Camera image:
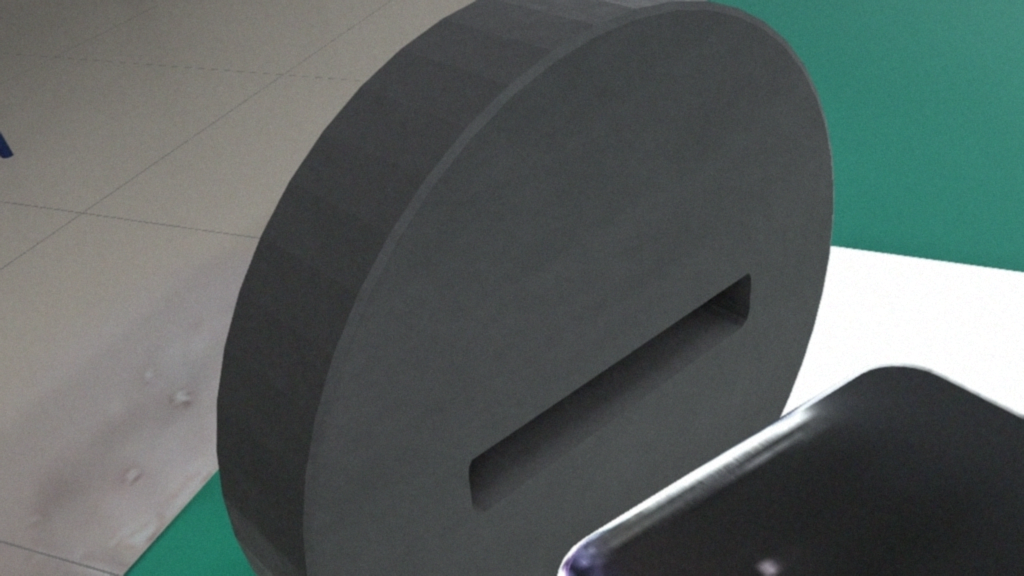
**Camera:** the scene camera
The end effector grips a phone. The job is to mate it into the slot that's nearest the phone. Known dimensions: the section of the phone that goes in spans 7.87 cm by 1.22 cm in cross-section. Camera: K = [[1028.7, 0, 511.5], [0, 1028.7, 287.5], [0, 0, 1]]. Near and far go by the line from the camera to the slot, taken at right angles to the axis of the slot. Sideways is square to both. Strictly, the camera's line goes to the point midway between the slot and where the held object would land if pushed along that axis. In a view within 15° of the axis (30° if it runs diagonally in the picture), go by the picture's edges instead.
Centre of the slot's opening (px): [625, 383]
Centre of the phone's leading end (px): [727, 471]
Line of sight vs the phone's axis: 59.6°
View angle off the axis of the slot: 58.2°
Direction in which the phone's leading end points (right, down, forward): [-0.58, -0.39, 0.72]

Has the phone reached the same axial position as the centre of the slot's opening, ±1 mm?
No
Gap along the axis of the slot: 35.4 mm
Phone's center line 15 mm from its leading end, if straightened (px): [810, 518]
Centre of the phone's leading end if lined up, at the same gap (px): [782, 469]
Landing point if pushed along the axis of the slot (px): [565, 378]

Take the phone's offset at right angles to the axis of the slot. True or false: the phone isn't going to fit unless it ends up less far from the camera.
False

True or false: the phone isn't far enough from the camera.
True

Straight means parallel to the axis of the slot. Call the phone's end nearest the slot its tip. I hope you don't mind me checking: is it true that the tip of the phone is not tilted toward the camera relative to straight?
Yes

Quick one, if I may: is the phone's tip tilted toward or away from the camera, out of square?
Away

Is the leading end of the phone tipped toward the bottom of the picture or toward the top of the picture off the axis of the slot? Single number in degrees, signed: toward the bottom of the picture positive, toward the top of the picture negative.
-4.8

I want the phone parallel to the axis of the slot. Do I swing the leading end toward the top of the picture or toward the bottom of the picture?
Down
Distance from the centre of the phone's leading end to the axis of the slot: 19.0 mm
